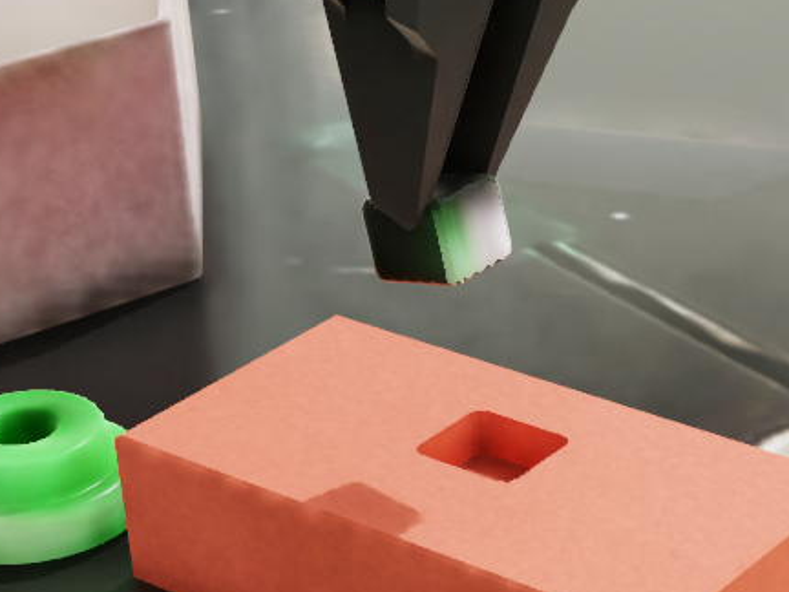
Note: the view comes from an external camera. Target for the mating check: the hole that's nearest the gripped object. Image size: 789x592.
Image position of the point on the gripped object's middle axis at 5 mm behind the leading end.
[437, 232]
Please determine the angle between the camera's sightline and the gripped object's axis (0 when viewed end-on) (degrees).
73 degrees
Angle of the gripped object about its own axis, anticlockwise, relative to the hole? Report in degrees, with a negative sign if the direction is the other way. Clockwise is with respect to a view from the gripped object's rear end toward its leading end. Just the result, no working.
0
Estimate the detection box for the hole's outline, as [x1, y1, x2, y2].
[409, 407, 574, 484]
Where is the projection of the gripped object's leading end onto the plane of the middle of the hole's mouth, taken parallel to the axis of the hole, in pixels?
[458, 451]
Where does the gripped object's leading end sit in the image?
[446, 270]
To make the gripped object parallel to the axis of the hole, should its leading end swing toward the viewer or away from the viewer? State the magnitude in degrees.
away, 8 degrees
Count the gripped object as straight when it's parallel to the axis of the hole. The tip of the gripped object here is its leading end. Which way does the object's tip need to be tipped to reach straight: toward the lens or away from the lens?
Away from the lens, by 8°.
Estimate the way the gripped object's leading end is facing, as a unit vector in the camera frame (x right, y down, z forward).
[0.18, 0.90, 0.39]
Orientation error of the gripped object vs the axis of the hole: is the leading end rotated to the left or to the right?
right
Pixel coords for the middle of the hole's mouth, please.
[492, 445]
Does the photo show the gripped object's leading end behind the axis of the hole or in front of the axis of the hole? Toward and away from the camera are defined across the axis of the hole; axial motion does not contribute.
in front
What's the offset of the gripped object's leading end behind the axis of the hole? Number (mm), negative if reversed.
-1.2
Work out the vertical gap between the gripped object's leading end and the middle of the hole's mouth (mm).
25.5 mm
